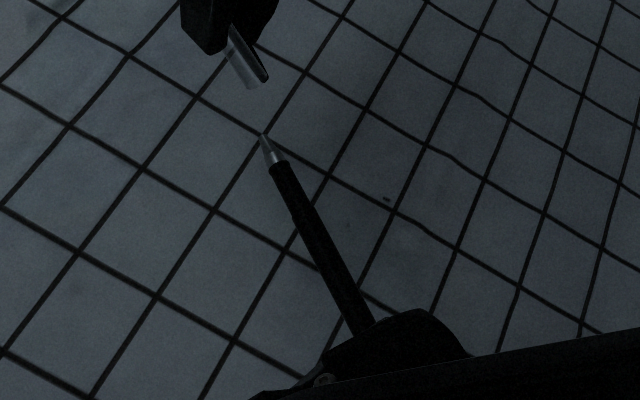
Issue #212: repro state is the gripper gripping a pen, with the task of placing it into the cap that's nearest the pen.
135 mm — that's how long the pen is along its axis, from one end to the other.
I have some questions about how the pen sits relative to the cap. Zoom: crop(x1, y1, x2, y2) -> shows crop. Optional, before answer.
crop(170, 70, 330, 230)
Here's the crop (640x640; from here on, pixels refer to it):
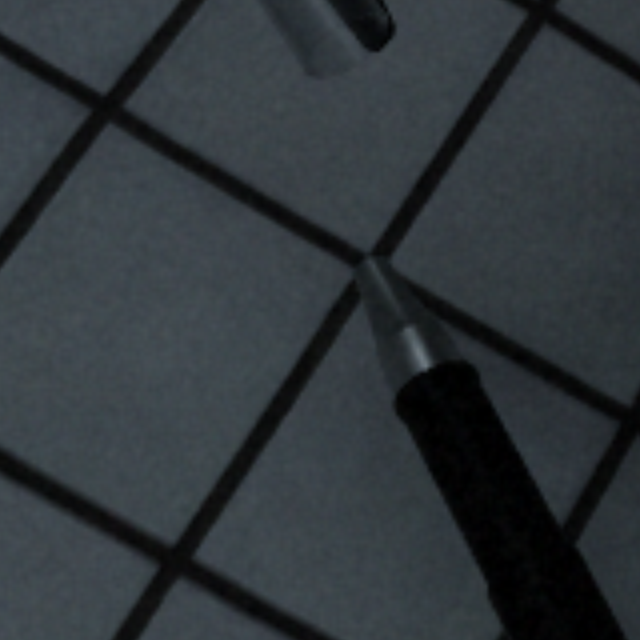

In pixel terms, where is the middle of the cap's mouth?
[347, 46]

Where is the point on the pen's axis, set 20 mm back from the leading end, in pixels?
[455, 427]

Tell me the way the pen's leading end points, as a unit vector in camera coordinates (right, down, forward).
[-0.44, -0.80, 0.40]

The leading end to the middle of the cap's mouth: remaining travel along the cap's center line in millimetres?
20.5 mm

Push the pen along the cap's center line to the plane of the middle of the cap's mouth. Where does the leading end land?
[261, 99]

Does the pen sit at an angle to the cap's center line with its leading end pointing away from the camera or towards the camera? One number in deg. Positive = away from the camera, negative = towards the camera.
13.4

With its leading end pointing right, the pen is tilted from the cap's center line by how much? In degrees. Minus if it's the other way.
4.1

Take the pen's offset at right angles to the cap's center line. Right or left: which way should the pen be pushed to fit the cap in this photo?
It should be pushed to the right.

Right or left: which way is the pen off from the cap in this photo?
It's off to the left.
